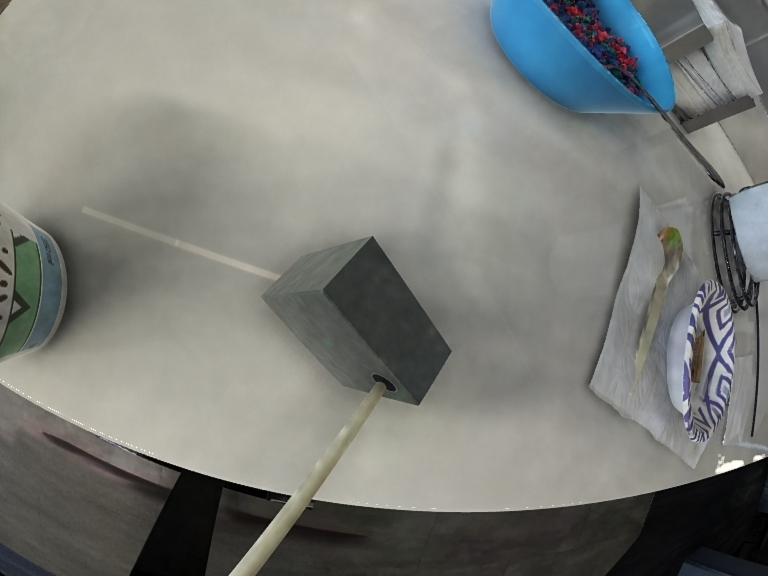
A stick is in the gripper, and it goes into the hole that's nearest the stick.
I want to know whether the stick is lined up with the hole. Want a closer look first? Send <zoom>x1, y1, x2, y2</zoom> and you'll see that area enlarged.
<zoom>330, 350, 430, 450</zoom>
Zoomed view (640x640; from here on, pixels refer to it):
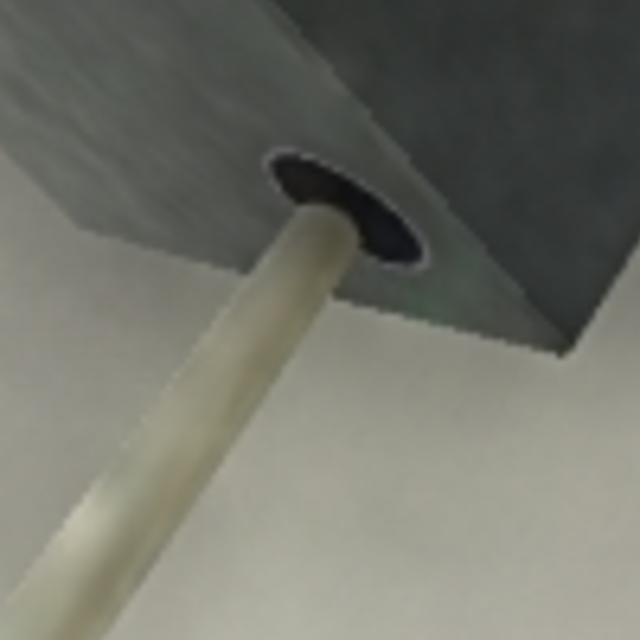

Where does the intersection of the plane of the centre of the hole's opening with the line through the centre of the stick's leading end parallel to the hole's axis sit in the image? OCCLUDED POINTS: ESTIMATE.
(343, 208)

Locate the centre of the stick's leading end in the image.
(335, 219)

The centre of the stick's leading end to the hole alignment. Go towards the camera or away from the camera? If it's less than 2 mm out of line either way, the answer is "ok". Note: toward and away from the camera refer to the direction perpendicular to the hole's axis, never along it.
ok

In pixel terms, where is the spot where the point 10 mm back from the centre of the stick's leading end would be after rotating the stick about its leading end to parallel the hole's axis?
(220, 382)

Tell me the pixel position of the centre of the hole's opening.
(346, 211)

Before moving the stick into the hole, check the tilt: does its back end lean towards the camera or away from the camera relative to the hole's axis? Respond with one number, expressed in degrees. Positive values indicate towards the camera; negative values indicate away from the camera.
10

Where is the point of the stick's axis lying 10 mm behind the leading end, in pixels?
(229, 373)

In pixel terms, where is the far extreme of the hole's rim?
(330, 233)

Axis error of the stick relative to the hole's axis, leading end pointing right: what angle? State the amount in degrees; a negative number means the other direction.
-1

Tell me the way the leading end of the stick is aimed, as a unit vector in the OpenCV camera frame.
[0.49, -0.57, 0.66]

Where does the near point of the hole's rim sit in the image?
(363, 187)

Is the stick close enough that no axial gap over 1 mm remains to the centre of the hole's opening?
yes

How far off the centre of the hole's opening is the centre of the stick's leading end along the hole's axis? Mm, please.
0.7 mm
